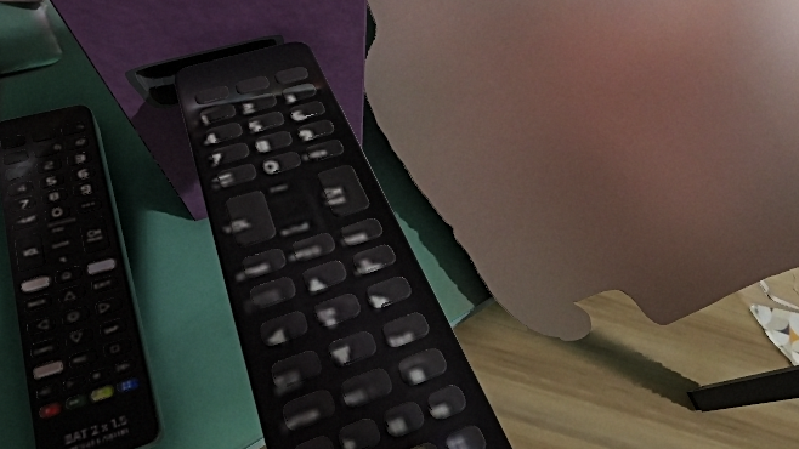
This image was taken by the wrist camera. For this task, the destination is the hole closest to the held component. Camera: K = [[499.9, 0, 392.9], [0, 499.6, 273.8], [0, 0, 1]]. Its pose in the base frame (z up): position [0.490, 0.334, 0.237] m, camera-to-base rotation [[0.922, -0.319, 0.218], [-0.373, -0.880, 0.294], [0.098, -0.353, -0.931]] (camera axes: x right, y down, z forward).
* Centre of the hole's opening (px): (213, 73)
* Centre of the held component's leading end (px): (246, 72)
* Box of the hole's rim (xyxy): [137, 40, 277, 104]
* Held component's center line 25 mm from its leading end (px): (263, 118)
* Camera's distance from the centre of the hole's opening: 19.7 cm
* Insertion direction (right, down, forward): [-0.37, -0.88, 0.29]
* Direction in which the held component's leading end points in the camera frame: [-0.37, -0.79, 0.49]
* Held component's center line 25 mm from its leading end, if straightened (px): (267, 129)
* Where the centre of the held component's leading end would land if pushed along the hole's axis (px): (243, 64)
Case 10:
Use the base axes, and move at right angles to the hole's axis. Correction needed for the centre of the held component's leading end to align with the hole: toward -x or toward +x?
-x
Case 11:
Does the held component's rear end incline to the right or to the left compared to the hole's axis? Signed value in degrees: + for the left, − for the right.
1
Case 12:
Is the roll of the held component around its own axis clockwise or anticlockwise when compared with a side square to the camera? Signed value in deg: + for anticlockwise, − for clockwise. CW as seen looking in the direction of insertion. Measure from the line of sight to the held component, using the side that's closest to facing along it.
-3
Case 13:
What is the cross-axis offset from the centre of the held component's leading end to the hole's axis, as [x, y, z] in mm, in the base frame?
[-10.7, 0.0, -1.1]
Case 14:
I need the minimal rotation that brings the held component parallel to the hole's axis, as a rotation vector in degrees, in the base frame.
[12, 0, 1]
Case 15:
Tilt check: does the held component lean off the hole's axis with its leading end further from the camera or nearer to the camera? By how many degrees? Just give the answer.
12 degrees further
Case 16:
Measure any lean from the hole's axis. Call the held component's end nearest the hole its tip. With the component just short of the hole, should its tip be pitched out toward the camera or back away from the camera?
Out toward the camera
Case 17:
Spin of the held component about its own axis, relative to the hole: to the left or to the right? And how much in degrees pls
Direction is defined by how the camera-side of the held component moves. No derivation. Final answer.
1 degree left
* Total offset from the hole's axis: 10.8 mm
